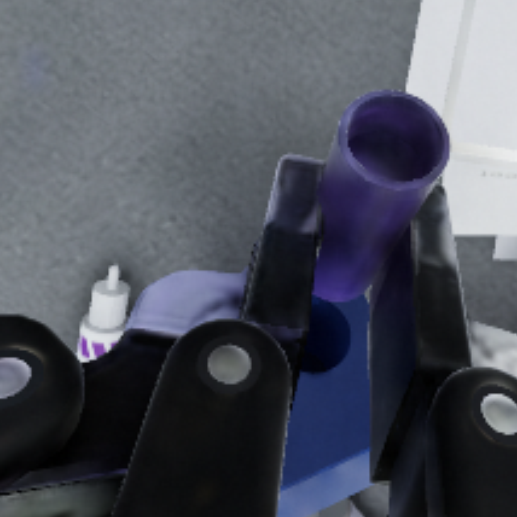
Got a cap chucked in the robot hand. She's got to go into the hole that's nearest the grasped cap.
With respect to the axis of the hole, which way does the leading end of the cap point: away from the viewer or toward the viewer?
Away
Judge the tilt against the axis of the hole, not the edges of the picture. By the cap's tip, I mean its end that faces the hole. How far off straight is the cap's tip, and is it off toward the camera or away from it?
11°, away from the camera
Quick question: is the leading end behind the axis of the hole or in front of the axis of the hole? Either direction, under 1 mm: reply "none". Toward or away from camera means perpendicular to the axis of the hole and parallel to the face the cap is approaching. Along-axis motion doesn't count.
In front
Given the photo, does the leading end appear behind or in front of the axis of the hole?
In front
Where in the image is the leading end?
[336, 261]
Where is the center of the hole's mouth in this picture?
[312, 333]
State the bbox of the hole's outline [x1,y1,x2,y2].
[272, 297, 350, 373]
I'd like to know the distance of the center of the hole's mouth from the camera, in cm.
15.0 cm
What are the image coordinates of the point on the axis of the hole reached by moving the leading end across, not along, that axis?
[339, 252]
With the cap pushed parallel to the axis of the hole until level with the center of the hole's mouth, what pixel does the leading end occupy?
[308, 342]
